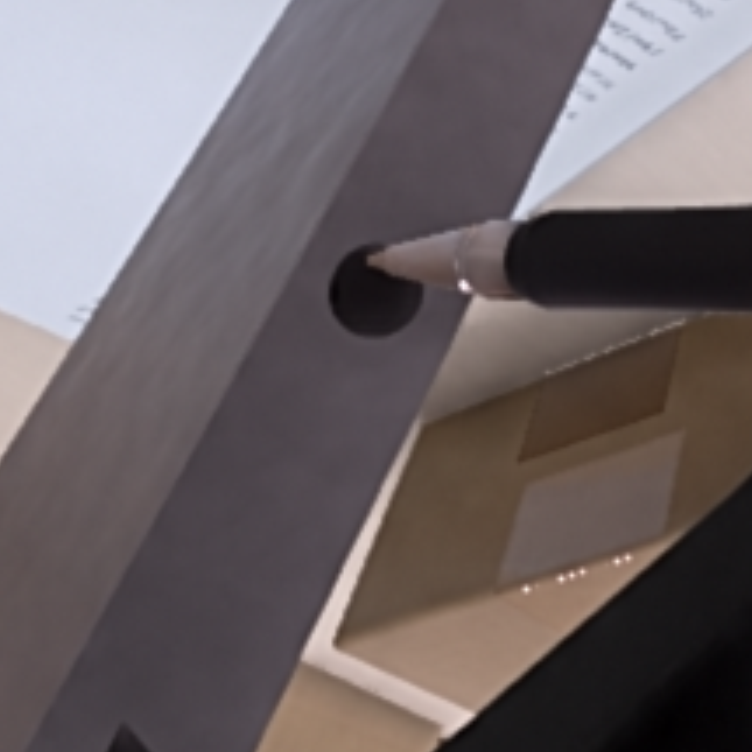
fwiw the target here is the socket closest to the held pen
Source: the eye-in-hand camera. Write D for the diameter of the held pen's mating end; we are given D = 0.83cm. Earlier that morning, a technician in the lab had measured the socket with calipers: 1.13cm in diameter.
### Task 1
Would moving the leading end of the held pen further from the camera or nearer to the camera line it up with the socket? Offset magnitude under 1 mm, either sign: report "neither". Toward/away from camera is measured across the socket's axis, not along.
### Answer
further

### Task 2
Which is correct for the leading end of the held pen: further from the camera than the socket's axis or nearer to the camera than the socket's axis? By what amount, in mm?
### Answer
nearer, 7.1 mm

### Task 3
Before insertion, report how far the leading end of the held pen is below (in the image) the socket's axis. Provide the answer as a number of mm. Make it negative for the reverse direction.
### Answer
-3.3

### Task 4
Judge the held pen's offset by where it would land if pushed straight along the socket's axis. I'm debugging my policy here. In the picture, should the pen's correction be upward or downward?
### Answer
Downward

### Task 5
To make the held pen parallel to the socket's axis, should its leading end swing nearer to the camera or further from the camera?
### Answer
further
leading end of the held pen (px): (369, 260)
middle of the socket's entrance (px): (378, 290)
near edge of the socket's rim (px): (328, 292)
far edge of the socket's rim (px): (424, 288)
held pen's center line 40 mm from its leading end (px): (681, 259)
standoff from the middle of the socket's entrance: 10.9 mm
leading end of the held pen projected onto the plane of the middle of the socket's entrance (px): (316, 262)
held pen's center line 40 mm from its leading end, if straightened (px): (608, 250)
